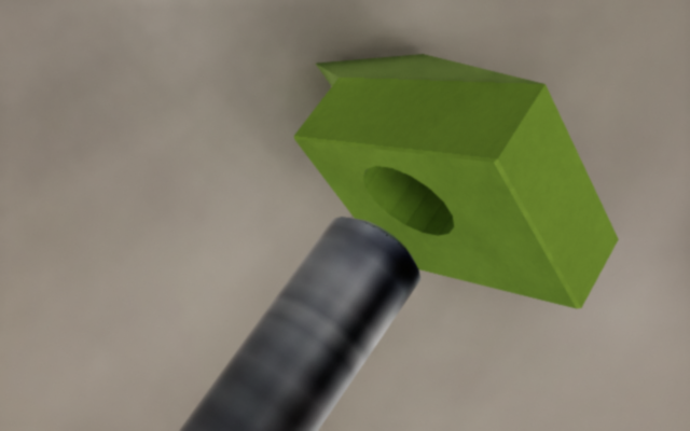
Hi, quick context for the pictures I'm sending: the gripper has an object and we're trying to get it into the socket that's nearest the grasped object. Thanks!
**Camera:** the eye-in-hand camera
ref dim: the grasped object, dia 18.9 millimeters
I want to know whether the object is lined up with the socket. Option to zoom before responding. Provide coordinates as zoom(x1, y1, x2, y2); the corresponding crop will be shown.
zoom(260, 21, 670, 431)
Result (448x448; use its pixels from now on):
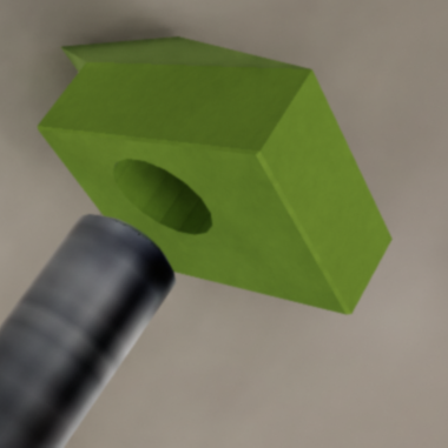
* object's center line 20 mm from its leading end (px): (63, 341)
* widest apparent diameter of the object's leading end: 108 px
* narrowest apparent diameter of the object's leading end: 38 px
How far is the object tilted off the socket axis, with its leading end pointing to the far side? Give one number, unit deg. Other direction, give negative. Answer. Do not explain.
0
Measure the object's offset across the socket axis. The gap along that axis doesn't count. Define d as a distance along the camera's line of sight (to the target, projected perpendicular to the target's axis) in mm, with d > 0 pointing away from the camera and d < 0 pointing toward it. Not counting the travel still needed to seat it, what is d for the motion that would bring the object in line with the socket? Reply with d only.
3.4
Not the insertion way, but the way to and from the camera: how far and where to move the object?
3.4 mm farther from the camera
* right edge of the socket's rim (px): (210, 230)
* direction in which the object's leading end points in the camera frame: [0.55, -0.75, 0.36]
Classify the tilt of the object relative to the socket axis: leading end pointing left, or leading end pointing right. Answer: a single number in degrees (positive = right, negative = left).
1
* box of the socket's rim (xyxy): [112, 158, 212, 234]
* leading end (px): (132, 243)
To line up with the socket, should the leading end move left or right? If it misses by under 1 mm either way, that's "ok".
ok
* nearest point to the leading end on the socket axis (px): (127, 248)
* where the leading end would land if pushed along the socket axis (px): (167, 191)
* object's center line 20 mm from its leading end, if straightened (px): (65, 342)
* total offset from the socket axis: 3.4 mm
